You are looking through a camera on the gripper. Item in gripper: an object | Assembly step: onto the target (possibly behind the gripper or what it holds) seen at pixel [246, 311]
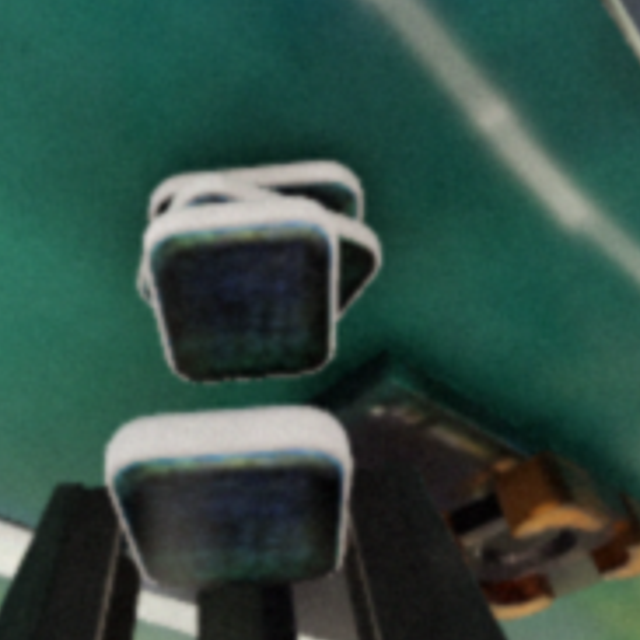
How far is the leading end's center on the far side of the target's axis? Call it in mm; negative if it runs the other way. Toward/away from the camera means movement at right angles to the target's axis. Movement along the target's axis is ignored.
7.4
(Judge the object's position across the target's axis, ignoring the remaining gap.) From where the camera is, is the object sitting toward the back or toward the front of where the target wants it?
back
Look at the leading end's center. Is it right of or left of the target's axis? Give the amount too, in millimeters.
left, 4.8 mm
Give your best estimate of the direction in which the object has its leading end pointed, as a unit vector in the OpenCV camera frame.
[-0.02, -0.65, 0.76]
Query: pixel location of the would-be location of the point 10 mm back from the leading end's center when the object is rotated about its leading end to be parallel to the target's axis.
(235, 527)
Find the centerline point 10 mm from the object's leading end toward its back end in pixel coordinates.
(235, 526)
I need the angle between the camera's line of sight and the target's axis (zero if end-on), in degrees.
48°
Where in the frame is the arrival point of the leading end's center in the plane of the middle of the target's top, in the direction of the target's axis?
(225, 337)
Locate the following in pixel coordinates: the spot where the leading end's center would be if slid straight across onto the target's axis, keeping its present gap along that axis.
(258, 446)
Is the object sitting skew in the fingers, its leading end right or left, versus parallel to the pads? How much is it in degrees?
0°
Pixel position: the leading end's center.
(232, 470)
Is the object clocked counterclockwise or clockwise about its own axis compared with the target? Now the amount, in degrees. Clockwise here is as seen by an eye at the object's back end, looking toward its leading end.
clockwise, 1°
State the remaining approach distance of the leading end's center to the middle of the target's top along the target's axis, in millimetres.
30.6 mm
